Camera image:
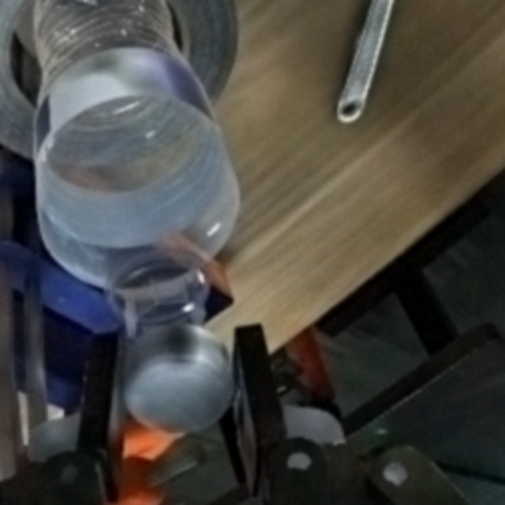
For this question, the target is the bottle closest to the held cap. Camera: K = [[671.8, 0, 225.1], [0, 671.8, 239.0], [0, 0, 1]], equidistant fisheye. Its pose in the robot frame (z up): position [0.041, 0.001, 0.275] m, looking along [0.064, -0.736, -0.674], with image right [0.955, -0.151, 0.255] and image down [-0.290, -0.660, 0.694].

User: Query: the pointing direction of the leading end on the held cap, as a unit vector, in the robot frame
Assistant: [0.12, -0.28, -0.95]

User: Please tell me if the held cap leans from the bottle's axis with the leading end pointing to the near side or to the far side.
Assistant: Far side

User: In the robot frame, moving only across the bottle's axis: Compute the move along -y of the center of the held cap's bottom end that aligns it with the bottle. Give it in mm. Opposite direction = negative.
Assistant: 3.5

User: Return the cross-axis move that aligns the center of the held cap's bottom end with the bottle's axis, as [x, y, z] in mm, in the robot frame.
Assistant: [0.0, -3.5, 0.0]

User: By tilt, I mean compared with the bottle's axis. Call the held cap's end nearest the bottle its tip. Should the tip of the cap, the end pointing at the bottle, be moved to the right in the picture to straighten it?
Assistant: No
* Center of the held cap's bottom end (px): (177, 365)
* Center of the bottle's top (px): (167, 325)
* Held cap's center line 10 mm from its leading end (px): (178, 393)
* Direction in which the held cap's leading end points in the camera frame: [-0.09, -0.51, 0.86]
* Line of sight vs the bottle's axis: 53 deg
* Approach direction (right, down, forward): [-0.26, -0.69, 0.67]

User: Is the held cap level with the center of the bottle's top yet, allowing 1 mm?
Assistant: No
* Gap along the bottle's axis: 15.5 mm
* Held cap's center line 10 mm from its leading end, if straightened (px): (186, 399)
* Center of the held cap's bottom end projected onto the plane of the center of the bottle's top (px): (165, 318)
